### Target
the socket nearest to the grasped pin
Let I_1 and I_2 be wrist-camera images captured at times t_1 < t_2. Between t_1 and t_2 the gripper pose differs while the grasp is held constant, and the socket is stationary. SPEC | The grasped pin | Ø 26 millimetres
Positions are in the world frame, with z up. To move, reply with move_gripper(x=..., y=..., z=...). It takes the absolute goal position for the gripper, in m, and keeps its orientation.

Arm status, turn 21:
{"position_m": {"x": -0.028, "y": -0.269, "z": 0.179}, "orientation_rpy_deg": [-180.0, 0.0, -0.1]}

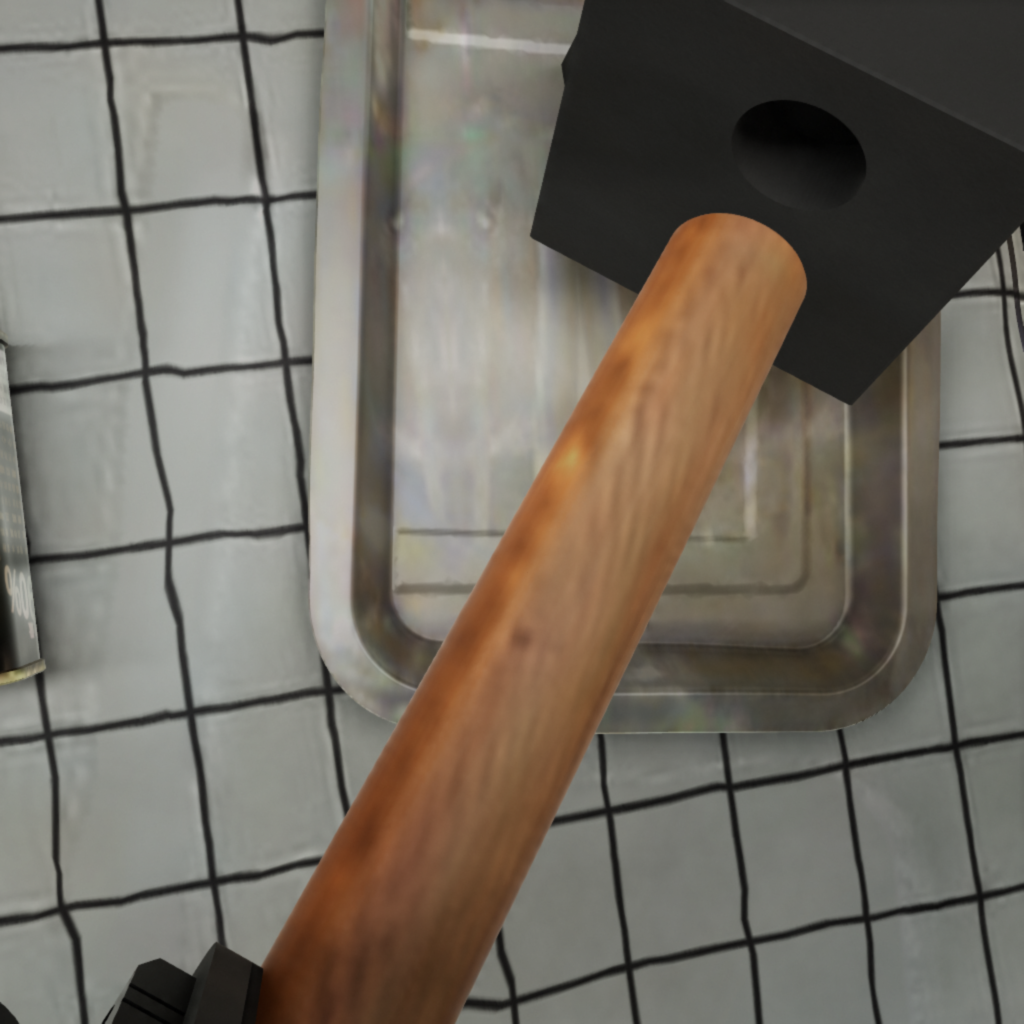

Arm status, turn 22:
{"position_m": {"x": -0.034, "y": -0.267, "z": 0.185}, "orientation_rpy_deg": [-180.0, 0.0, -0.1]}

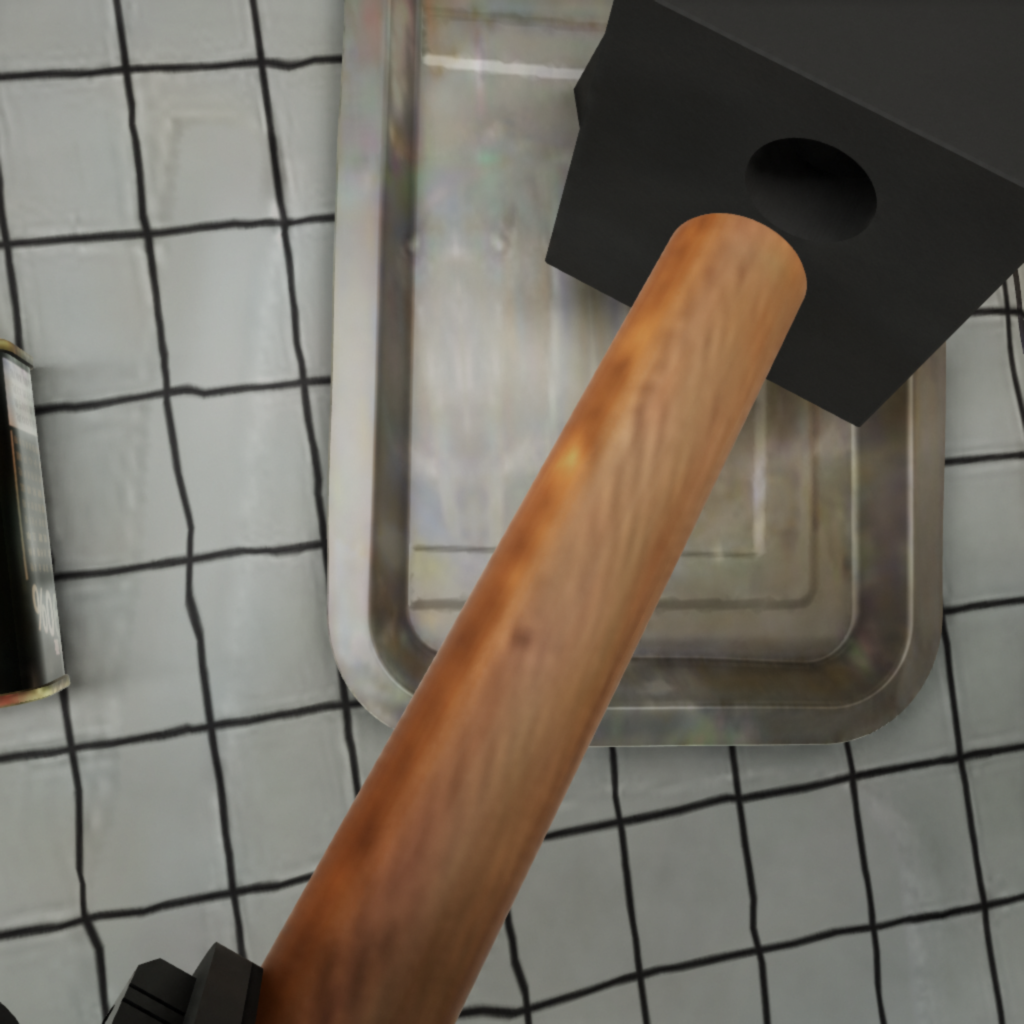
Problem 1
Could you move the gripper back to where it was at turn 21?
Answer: move_gripper(x=-0.028, y=-0.269, z=0.179)
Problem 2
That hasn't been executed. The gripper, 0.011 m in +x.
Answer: move_gripper(x=-0.023, y=-0.267, z=0.185)
